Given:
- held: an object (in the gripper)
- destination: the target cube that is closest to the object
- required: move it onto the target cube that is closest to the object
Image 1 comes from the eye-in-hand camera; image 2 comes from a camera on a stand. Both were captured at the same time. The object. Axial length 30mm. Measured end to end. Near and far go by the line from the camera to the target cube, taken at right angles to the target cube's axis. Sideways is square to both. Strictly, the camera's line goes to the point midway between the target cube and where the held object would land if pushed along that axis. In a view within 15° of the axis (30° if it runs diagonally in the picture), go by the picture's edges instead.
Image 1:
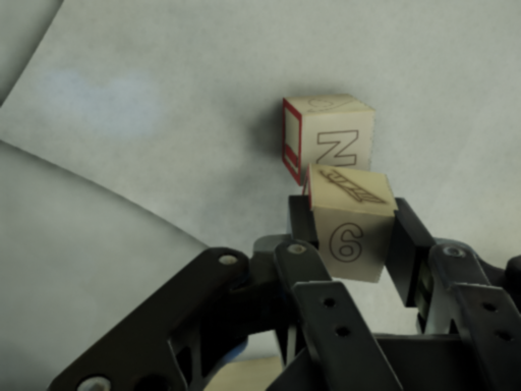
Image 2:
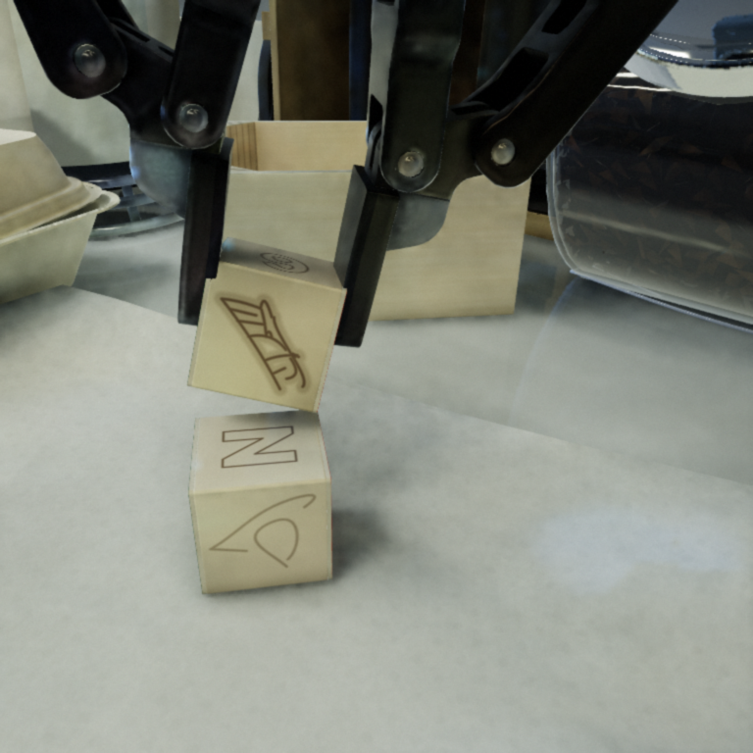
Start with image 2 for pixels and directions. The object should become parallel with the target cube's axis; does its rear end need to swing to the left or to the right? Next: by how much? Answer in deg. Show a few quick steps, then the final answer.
Leading end at (258, 377)
20 mm back along its center line: (275, 300)
If it were straight, that would be at (253, 302)
The difference has a component of 21.9 px to the right
At about 4.32 px/mm, that's 21.9 / 4.32 = 5.1 mm
Its rear end leans asin(5.1 / 20) = 15° that way, so its leading end points to the left
Final answer: 15 degrees left
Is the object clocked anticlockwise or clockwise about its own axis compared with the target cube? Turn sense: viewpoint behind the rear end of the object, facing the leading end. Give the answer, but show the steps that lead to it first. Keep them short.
Across its leading end, its midline runs from (198, 364) to (317, 390)
Matched to the target cube, that would run from (197, 367) to (317, 387)
So it's rolled about 8° clockwise
Final answer: clockwise
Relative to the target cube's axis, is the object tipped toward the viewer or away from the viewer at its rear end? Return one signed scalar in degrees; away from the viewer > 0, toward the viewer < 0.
6
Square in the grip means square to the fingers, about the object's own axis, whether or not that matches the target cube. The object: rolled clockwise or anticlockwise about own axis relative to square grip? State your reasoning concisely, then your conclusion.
Across its leading end, its midline runs from (198, 364) to (317, 390)
Square in the fingers, that would run from (197, 367) to (317, 388)
So it's rolled about 6° clockwise
Final answer: clockwise
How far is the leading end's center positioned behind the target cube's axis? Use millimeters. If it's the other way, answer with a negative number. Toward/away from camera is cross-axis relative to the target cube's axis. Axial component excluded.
18.5
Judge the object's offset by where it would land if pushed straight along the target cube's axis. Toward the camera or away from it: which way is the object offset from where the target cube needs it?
Away
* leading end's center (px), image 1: (338, 200)
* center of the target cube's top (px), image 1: (337, 149)
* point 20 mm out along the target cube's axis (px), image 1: (356, 168)
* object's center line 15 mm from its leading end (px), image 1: (342, 222)
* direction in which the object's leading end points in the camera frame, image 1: [0.05, -0.53, 0.85]
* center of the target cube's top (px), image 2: (258, 445)
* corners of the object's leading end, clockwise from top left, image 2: (208, 346), (318, 370), (316, 414), (186, 387)
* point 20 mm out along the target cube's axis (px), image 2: (253, 368)
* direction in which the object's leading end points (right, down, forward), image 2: [-0.25, 0.91, 0.33]
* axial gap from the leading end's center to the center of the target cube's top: 7.5 mm
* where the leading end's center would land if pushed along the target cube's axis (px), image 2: (260, 403)
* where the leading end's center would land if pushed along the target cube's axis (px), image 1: (332, 192)
